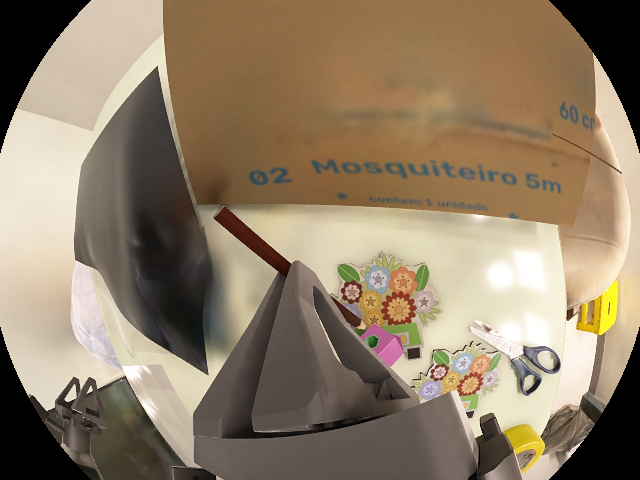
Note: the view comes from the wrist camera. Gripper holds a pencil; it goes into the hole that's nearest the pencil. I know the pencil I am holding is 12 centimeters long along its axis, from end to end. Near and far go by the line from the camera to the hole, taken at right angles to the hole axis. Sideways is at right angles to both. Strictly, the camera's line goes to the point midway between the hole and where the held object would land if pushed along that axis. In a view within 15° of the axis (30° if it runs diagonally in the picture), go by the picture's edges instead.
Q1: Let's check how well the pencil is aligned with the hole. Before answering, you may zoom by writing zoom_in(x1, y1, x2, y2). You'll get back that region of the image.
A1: zoom_in(320, 270, 420, 370)
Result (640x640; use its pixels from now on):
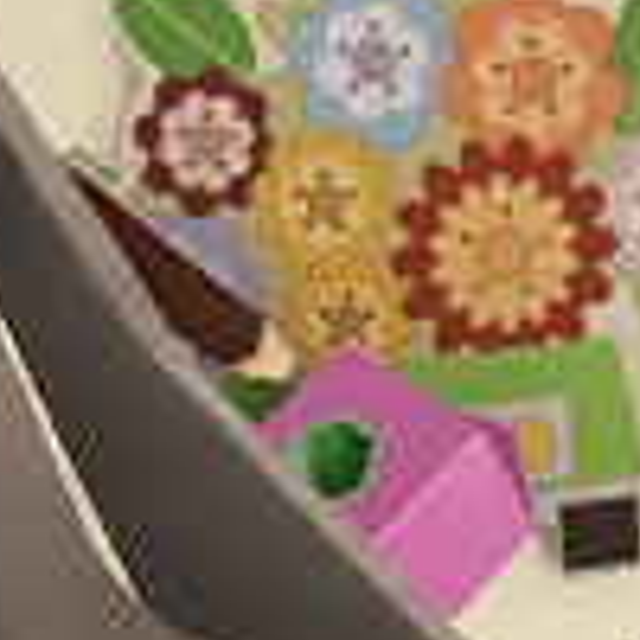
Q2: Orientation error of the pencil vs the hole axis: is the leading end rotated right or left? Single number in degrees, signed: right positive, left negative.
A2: 10
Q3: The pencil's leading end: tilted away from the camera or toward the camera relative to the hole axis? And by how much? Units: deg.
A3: away, 3°
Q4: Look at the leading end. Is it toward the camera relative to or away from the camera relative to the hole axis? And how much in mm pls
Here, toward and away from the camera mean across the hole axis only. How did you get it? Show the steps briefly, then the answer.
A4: Leading end at (300, 382), hole at (328, 462)
Gap along the axis ≈ 20.8 mm
Pushed straight in, it lands at (360, 464)
Its miss has a component of 20.3 px toward the camera
Scale that way ≈ 6.86 px/mm
Offset = 20.3 / 6.86 = 3.0 mm
Answer: toward, 3.0 mm
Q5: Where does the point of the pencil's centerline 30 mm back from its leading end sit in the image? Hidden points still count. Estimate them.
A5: (151, 273)
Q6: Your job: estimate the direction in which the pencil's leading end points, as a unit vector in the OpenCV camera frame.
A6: [0.60, 0.61, 0.52]
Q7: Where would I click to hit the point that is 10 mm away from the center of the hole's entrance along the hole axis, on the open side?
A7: (300, 424)
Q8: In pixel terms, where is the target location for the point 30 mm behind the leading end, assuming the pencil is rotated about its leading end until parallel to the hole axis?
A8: (190, 228)
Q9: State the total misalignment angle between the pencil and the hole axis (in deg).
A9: 11°
